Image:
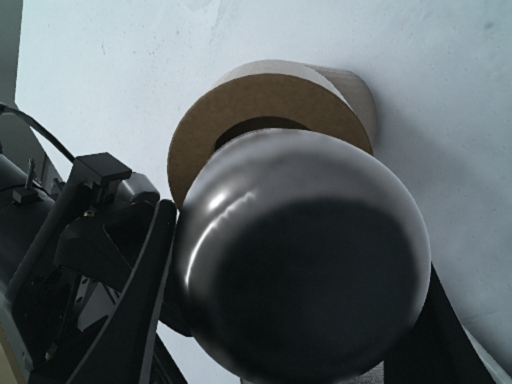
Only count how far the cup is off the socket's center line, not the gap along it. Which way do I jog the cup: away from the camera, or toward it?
away
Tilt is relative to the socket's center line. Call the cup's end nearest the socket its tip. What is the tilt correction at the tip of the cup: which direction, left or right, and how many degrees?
Right, 9°
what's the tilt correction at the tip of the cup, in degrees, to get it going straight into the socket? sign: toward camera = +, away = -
+13°
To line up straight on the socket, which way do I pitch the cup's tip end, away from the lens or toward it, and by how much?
Toward the lens, 13°
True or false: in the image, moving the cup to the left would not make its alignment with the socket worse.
True
